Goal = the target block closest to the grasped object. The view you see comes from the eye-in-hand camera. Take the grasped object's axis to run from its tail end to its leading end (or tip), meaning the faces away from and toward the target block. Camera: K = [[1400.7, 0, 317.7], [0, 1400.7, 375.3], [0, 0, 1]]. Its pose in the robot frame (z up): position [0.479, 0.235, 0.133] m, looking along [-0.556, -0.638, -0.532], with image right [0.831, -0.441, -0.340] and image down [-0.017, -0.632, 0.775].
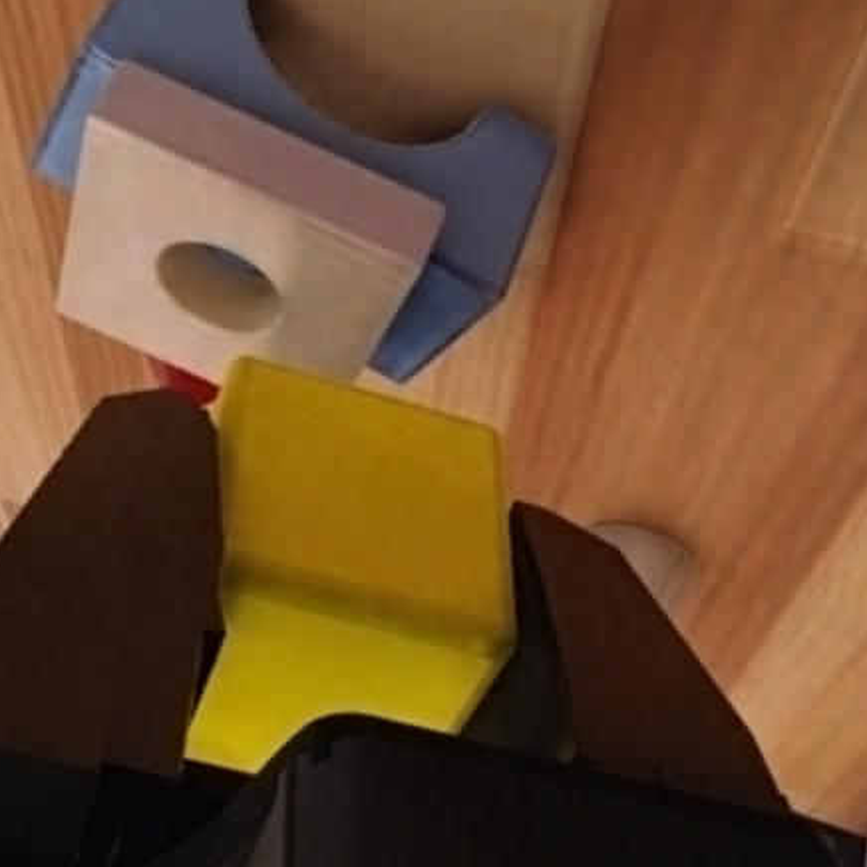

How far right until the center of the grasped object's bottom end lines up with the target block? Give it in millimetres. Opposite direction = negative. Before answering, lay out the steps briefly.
Leading end at [280, 576], target block at [218, 293]
Gap along the axis ≈ 34.2 mm
Pushed straight on, it lands at [378, 343]
Its miss has a component of 165.9 px right
Scale that way ≈ 7.95 px/mm
Offset = 165.9 / 7.95 = 20.9 mm
=> -20.9
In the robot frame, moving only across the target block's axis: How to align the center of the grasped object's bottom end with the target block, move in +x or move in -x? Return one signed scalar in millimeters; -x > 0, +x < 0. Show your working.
Move right ≈ -20.9 mm, along [0.73, -0.68, 0.00]
Move away from the camera ≈ 4.9 mm, along [-0.68, -0.73, 0.00]
x: -20.9 × 0.73 + 4.9 × -0.68 = -18.6 mm
=> 18.6
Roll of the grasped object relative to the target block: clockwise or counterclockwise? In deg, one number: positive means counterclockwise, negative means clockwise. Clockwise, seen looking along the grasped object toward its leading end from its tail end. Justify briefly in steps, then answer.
Across its leading end, its midline runs from [158, 544] to [399, 608]
Matched to the target block, that would run from [157, 544] to [400, 607]
So it's rolled about 0°
=> 0
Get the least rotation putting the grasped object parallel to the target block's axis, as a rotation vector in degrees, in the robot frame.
[7, -22, 0]
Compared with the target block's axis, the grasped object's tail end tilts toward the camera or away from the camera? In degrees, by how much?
Toward, 20°
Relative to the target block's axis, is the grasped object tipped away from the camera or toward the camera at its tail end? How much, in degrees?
Toward, 20°
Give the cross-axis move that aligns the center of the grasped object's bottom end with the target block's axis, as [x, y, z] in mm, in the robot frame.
[-18.6, 10.7, 0.0]
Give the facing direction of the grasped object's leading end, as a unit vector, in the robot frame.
[-0.38, -0.11, -0.92]
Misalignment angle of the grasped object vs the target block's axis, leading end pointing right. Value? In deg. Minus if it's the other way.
-11
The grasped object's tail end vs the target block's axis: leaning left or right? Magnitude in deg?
Right, 11°
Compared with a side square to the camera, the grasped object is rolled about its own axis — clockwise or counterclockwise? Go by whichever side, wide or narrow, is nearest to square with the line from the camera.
Clockwise
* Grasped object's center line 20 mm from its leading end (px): [267, 724]
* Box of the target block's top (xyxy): [51, 111, 424, 439]
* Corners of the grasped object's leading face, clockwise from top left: [235, 342], [506, 421], [315, 755], [97, 702]
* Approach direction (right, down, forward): [0.34, -0.78, 0.53]
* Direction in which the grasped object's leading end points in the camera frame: [0.05, -0.63, 0.77]
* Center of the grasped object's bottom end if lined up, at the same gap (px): [105, 515]
